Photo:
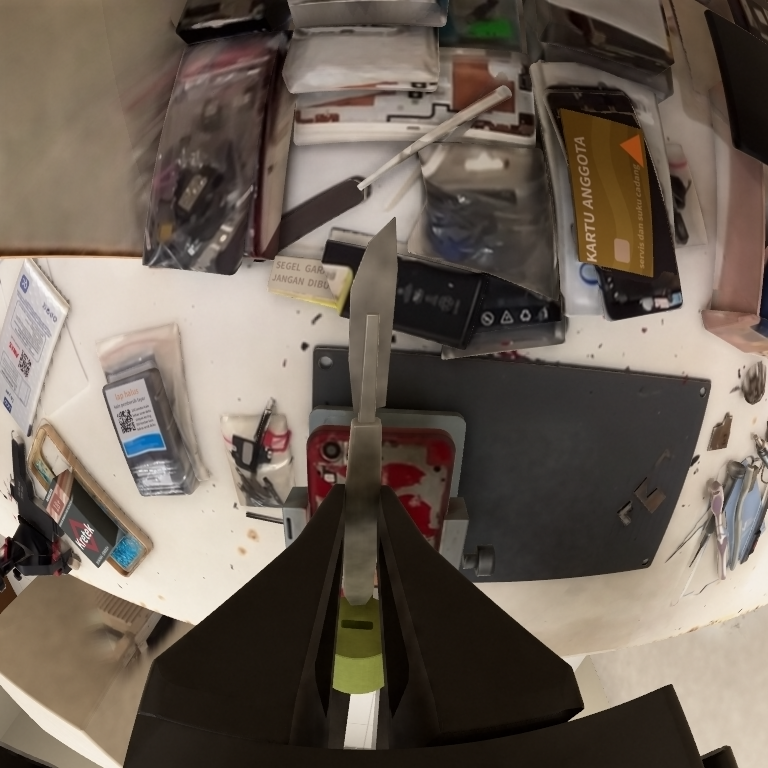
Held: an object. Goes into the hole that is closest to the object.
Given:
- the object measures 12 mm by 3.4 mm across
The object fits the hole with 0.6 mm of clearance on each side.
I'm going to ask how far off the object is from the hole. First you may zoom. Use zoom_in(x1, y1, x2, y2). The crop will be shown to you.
zoom_in(260, 530, 420, 690)
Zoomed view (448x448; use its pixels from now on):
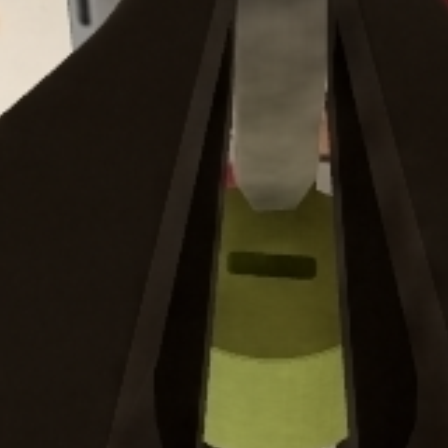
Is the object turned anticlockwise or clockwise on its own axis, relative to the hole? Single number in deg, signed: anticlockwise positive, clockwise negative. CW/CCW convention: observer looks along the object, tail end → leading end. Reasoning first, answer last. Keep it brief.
Across its leading end, its midline runs from (250, 204) to (298, 200)
Matched to the hole, that would run from (250, 200) to (298, 204)
So it's rolled about 11° anticlockwise
Final answer: 11
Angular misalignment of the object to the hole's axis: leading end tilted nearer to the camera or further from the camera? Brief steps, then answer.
If it were straight, the object would be seen about 42° from end-on
It's seen about 24° from end-on
Its tail end leans 42 - 24 = 18° nearer to the camera, so its leading end points further from the camera
Final answer: further
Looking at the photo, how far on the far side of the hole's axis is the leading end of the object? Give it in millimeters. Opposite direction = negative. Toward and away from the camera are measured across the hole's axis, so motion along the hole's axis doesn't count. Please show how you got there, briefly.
Leading end at (274, 202), hole at (271, 265)
Gap along the axis ≈ 4.1 mm
Pushed straight in, it lands at (274, 219)
Its miss has a component of 45.6 px further from the camera
Scale that way ≈ 4.78 px/mm
Offset = 45.6 / 4.78 = 9.5 mm
Final answer: 9.5
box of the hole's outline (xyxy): [225, 251, 317, 279]
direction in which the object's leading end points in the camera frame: [-0.07, 0.84, 0.54]
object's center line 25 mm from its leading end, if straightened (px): (277, 84)
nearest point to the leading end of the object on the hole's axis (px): (271, 248)
